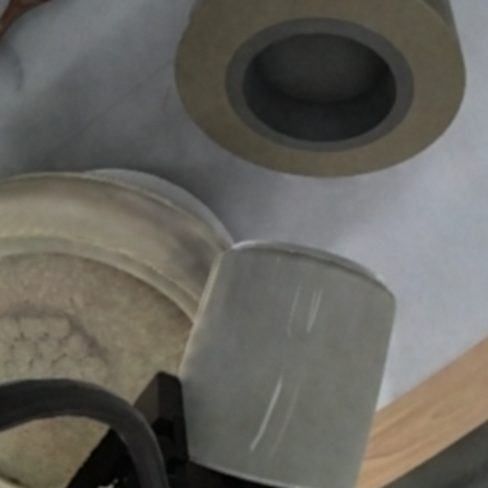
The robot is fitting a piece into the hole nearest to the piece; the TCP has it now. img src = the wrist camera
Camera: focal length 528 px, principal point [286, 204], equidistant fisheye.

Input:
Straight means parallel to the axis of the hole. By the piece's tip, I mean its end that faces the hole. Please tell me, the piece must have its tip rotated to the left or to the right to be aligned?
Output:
To the left.

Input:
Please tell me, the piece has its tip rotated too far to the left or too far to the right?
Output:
Too far to the right.

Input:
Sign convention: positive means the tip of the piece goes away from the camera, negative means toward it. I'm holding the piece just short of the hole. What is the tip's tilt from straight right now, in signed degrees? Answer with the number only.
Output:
-10
